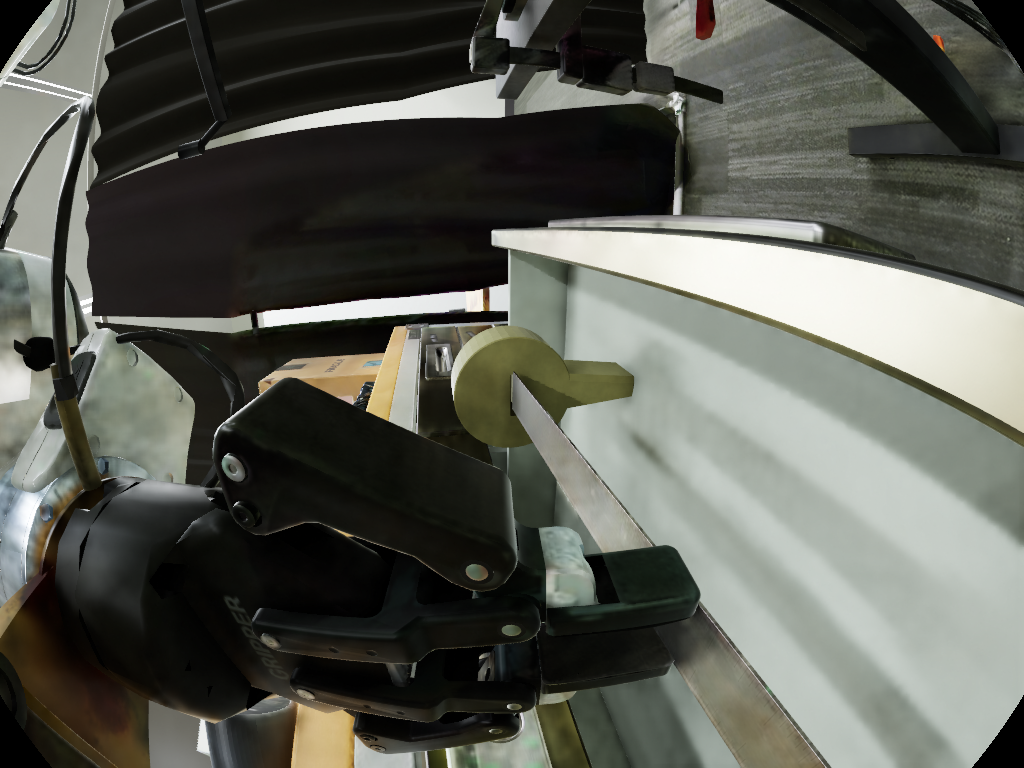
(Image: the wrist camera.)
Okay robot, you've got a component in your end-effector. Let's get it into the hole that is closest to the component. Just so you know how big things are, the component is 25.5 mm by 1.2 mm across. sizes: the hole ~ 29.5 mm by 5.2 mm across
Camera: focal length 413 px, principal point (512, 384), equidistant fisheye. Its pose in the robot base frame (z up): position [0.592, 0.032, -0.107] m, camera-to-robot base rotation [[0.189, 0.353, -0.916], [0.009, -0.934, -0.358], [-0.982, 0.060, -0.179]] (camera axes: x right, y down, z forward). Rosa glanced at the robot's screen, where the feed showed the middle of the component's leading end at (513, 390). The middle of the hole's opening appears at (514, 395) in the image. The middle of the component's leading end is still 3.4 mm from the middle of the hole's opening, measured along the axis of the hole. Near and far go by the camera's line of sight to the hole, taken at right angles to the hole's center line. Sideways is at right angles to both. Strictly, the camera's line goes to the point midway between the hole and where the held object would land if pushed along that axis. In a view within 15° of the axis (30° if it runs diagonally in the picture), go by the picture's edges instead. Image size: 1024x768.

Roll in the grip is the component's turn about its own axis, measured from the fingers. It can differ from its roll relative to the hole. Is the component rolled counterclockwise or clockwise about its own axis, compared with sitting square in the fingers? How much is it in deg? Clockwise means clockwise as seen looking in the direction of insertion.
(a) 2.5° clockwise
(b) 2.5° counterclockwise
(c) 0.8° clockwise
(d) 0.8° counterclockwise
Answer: a

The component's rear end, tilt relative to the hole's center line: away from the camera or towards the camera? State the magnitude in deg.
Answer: 0.9° towards

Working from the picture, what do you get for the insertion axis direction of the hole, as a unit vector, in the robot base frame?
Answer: [-1.00, 0.00, 0.00]

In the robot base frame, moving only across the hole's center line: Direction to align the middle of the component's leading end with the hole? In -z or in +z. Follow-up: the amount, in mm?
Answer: 1 mm -z

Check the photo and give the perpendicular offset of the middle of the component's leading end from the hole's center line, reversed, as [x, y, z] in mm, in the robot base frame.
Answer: [0.0, -5.2, -1.3]

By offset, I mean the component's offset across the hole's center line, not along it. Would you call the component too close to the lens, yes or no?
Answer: Yes

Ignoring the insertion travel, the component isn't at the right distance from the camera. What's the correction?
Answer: Move it farther from the camera.

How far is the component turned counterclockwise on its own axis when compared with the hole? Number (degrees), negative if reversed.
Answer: -1.5

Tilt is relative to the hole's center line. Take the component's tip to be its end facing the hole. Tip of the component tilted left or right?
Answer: Left

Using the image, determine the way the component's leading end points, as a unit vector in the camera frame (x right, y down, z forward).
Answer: [-0.23, -0.32, 0.92]

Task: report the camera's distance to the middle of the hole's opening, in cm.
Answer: 27.2 cm

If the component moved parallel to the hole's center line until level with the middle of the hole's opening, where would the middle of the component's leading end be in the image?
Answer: (512, 388)
